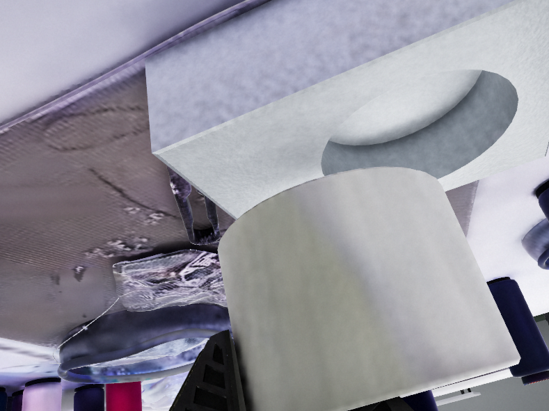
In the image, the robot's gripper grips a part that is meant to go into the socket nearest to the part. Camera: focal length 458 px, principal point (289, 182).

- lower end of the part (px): (330, 226)
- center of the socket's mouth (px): (417, 142)
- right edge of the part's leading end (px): (441, 187)
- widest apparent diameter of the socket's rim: 209 px
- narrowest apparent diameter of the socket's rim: 101 px
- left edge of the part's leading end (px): (228, 263)
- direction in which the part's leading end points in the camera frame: [-0.24, -0.85, 0.47]
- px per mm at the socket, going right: 3.0
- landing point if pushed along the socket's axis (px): (306, 145)
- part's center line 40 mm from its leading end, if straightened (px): (373, 375)

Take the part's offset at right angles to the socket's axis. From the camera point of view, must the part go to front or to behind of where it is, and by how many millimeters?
To behind, 22.3 mm

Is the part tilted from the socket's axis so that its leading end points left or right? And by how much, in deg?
left, 1 deg

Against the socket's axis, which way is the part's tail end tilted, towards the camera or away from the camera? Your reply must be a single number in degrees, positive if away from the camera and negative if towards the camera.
2

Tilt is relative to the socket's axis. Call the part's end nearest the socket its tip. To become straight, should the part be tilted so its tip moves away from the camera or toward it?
It should be tilted so its tip moves away from the camera.
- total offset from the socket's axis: 40.5 mm
